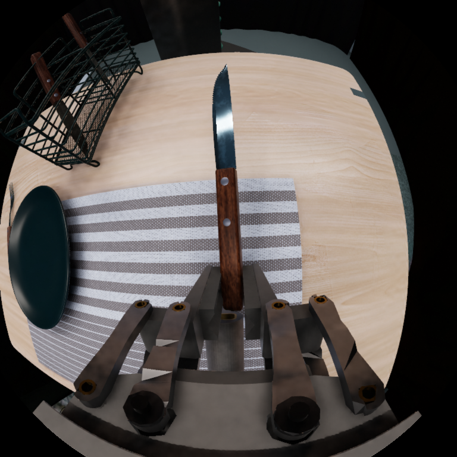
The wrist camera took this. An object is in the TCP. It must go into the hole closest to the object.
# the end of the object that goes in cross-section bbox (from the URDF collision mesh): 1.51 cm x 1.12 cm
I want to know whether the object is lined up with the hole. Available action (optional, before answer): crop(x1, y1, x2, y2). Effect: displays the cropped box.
crop(170, 220, 290, 340)
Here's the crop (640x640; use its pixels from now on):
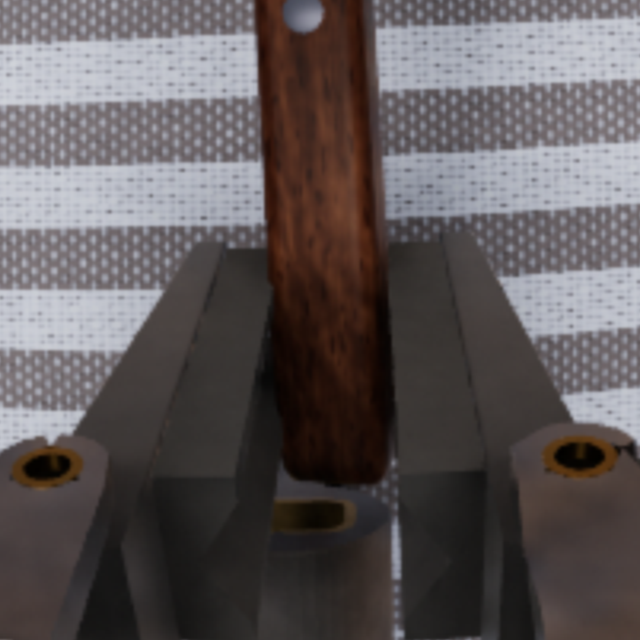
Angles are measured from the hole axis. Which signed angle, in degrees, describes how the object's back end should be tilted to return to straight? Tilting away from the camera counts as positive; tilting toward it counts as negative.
+8°
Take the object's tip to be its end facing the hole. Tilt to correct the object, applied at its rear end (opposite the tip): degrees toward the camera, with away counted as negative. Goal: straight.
-8°
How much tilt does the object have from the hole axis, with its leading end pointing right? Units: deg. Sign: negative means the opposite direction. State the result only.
1
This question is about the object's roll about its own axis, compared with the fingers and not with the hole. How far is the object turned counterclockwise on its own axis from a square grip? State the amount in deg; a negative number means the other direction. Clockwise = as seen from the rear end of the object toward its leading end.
-13
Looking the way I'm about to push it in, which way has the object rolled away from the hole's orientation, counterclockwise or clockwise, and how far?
Clockwise, 14°.
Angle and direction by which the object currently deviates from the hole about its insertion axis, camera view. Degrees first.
14° clockwise
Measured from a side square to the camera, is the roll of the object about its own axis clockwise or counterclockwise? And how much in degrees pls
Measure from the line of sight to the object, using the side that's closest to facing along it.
16° clockwise
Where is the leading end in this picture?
(340, 475)
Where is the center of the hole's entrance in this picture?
(285, 515)
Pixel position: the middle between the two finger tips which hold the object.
(337, 320)
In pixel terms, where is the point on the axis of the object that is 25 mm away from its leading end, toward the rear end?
(330, 303)
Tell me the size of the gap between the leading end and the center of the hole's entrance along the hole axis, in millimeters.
6
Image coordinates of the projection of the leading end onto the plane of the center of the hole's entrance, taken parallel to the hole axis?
(341, 513)
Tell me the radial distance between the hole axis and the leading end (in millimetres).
8
